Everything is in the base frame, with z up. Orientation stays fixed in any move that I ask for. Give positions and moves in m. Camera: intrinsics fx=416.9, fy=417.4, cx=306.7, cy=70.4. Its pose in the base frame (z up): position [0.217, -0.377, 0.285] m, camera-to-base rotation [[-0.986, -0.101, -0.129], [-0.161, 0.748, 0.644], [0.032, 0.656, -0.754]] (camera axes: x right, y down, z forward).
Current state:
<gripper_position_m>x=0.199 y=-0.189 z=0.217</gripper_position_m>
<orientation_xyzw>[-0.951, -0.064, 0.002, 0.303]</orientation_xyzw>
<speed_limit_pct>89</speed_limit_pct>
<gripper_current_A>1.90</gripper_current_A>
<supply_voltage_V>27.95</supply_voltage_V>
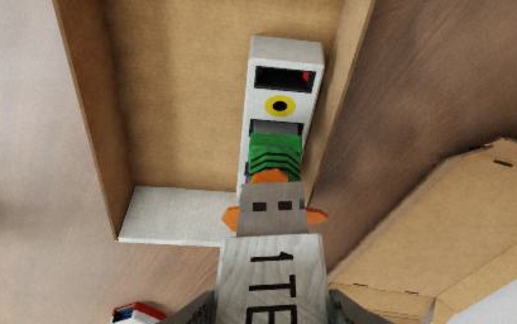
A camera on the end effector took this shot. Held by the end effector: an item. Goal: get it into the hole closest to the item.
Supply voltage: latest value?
27.95 V

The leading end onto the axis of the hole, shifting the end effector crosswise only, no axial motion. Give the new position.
x=0.193 y=-0.189 z=0.217

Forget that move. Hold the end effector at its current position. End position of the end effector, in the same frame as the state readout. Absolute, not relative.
x=0.199 y=-0.189 z=0.217
